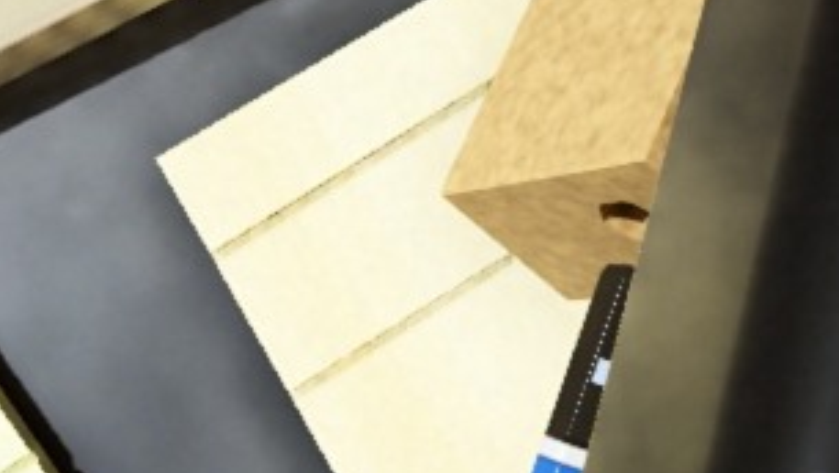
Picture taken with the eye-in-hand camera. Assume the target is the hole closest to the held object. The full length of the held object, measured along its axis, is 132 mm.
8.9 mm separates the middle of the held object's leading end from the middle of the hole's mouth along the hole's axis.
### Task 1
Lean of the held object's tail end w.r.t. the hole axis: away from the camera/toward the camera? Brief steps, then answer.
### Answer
If it were straight, the held object would be seen about 65° from end-on
It's seen about 85° from end-on
Its tail end leans 85 - 65 = 20° away from the camera, so its leading end points toward the camera
Answer: away
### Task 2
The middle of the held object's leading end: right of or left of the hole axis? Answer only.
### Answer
right
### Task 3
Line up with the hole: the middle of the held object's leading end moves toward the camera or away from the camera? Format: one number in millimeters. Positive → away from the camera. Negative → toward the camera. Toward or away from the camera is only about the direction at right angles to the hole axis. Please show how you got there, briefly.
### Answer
Leading end at (636, 267), hole at (630, 220)
Gap along the axis ≈ 8.9 mm
Pushed straight in, it lands at (661, 207)
Its miss has a component of 23.8 px toward the camera
Scale that way ≈ 3.71 px/mm
Offset = 23.8 / 3.71 = 6.4 mm
Answer: 6.4
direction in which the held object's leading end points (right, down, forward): [0.32, -0.95, -0.05]
